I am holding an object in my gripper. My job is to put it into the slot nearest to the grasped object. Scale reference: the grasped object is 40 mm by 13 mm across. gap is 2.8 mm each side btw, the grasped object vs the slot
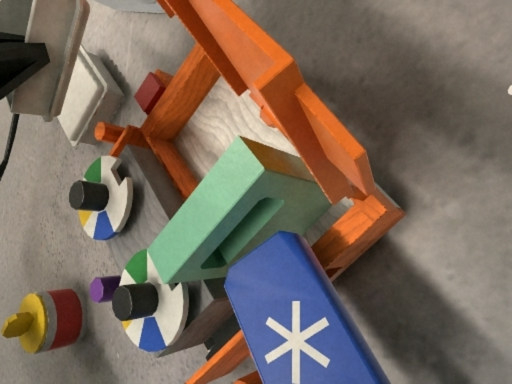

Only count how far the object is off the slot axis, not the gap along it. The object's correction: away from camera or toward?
Toward the camera.
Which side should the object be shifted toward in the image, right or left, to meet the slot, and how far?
Left, 2.2 mm
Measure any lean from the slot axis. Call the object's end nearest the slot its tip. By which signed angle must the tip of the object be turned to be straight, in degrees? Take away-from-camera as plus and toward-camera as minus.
-6.0°
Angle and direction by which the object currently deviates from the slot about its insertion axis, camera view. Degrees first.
12.3° clockwise
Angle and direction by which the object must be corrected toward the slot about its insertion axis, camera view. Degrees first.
12.3° counterclockwise
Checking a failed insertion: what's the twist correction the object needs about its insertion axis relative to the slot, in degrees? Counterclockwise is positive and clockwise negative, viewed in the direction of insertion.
12.3°
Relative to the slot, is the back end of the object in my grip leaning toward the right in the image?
No
